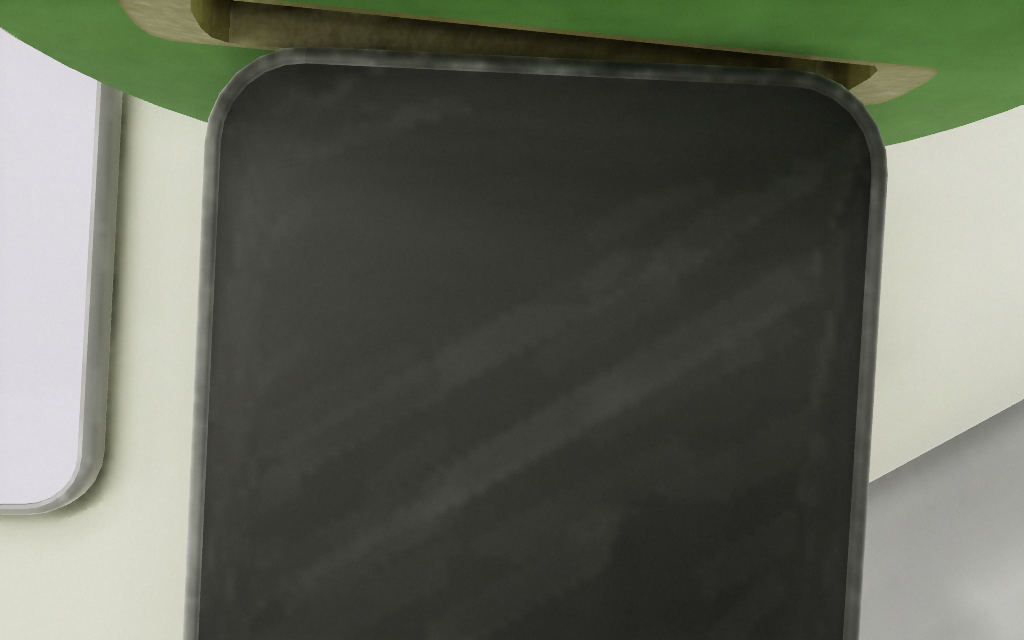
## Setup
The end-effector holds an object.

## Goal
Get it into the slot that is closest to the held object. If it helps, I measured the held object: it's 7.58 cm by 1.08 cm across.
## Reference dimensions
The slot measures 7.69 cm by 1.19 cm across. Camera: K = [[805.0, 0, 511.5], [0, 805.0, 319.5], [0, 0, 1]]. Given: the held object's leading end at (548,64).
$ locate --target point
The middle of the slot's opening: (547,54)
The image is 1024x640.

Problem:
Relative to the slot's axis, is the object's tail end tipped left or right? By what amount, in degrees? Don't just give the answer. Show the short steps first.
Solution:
Leading end at (548,64)
50 mm back along its center line: (524,499)
If it were straight, that would be at (530,506)
The difference has a component of 5.6 px left
At about 8.83 px/mm, that's 5.6 / 8.83 = 0.6 mm
Its tail end leans asin(0.6 / 50) = 1° that way, so its leading end points right
Answer: 1° left
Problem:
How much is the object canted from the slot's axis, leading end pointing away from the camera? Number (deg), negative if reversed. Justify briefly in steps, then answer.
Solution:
If it were straight, the object would be seen about 69° from end-on
It's seen about 73° from end-on
Its tail end leans 73 - 69 = 4° away from the camera, so its leading end points towards the camera
Answer: -4
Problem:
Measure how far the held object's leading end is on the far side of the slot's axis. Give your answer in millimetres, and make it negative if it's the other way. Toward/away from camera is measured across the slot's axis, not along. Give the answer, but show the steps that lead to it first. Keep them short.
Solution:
Leading end at (548,64), slot at (547,54)
Gap along the axis ≈ 1.2 mm
Pushed straight in, it lands at (548,53)
Its miss has a component of 0.3 px towards the camera
Scale that way ≈ 3.34 px/mm
Offset = 0.3 / 3.34 = 0.1 mm
Answer: -0.1
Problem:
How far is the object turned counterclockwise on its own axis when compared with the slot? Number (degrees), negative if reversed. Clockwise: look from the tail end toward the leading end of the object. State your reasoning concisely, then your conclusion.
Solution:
Across its leading end, its midline runs from (272,51) to (827,77)
Matched to the slot, that would run from (260,36) to (808,89)
So it's rolled about 9° counterclockwise
Answer: 9
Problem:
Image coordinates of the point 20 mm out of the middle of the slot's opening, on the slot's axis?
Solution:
(539,227)
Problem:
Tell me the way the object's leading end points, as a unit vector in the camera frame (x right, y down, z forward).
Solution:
[0.05, -1.00, -0.02]
